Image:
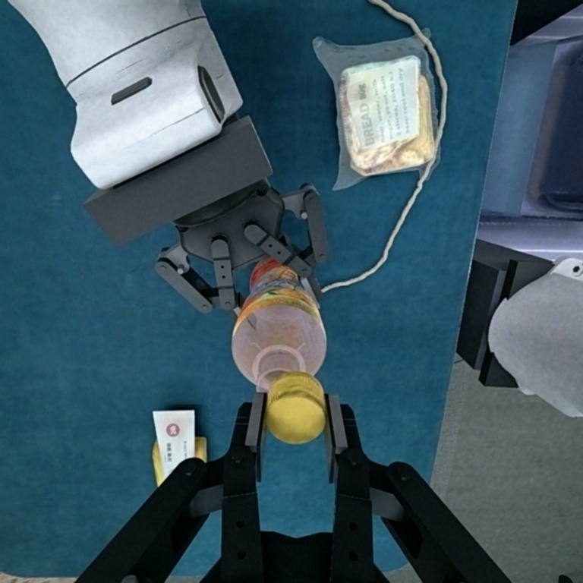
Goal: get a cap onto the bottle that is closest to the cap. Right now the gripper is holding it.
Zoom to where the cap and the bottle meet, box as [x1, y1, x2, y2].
[230, 320, 360, 450]
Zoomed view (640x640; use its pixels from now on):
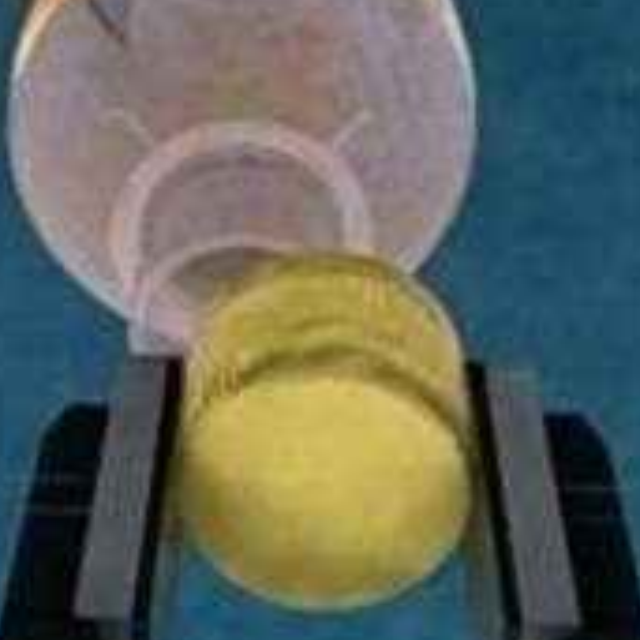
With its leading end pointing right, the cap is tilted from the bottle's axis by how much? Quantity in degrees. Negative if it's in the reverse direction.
+1
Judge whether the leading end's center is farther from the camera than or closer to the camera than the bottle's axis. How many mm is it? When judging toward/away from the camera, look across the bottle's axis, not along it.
1.6 mm farther
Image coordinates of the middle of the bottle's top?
x=240, y=332
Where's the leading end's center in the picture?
x=323, y=373
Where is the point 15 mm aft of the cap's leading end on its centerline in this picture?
x=325, y=459
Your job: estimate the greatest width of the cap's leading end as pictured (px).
277
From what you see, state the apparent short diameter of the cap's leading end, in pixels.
239
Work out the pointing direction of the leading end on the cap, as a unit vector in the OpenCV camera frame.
[0.00, -0.29, 0.96]
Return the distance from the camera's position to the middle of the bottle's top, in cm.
20.0 cm
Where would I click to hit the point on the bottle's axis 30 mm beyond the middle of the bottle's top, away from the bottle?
x=235, y=509
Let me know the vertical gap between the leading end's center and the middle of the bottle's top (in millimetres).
5.8
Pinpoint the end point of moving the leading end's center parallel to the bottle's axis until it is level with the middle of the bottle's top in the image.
x=322, y=343
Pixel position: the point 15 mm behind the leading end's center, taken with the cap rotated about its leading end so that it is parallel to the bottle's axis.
x=327, y=461
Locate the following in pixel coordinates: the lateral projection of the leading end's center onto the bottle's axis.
x=239, y=362
